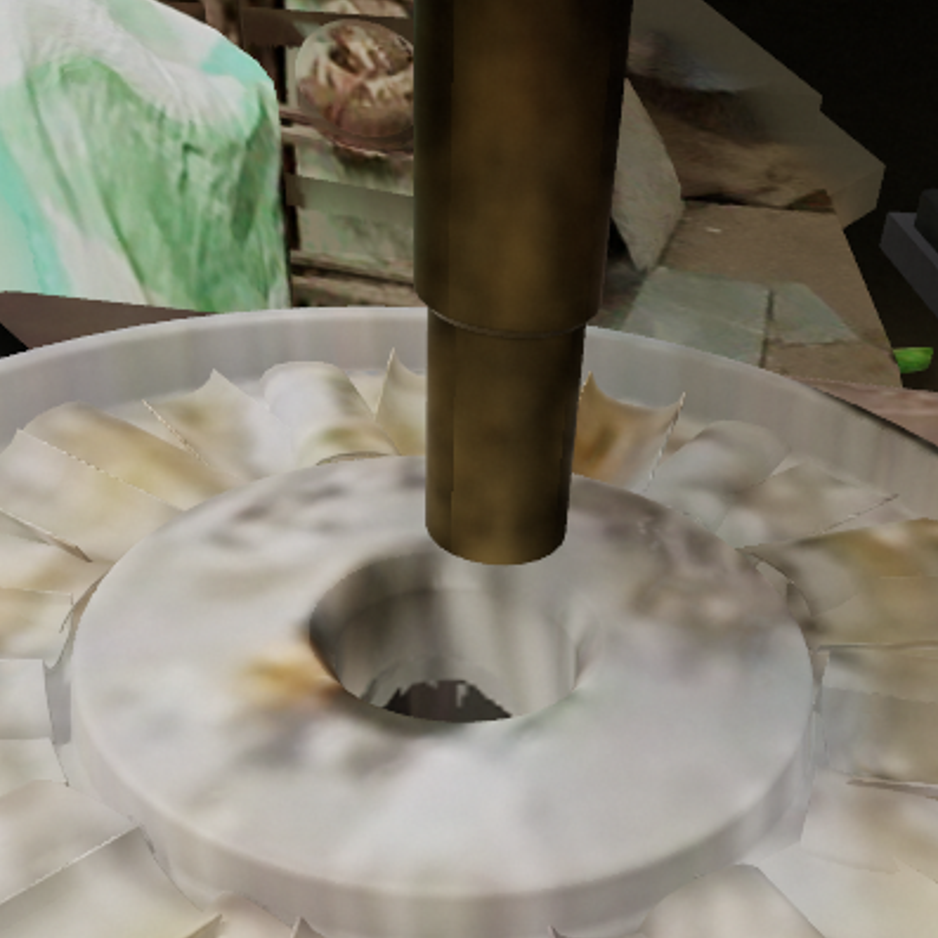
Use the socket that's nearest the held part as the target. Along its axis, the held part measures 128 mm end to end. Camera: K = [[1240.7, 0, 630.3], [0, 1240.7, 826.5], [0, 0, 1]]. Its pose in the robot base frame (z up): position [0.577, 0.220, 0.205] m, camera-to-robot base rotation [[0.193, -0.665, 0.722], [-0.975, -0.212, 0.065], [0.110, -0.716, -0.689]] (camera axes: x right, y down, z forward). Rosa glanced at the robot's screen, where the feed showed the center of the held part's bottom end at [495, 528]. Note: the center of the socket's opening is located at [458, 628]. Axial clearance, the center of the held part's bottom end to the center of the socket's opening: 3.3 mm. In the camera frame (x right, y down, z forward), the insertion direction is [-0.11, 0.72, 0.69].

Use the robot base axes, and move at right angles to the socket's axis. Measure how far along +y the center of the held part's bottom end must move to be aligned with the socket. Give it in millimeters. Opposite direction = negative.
-0.1

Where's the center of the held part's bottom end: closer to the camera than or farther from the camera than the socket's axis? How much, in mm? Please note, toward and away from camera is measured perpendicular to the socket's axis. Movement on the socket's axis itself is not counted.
Farther, 11.7 mm

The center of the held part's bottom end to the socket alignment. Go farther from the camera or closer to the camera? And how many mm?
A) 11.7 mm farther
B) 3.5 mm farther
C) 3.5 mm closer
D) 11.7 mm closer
D

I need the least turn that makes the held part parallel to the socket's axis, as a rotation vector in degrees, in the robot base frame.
[-1, 0, 0]

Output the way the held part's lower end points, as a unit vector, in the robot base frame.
[0.00, 0.01, -1.00]

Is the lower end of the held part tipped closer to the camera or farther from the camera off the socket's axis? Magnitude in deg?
0°

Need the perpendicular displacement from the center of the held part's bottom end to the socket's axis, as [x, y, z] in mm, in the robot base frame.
[-12.1, -0.1, 0.0]
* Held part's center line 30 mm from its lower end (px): [513, 188]
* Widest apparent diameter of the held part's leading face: 141 px
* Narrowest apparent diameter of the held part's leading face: 73 px
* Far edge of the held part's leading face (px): [496, 493]
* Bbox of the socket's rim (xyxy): [312, 551, 599, 718]
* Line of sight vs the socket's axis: 55°
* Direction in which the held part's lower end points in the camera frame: [-0.12, 0.72, 0.69]
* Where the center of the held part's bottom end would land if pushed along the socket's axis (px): [494, 559]
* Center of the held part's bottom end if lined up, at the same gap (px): [459, 597]
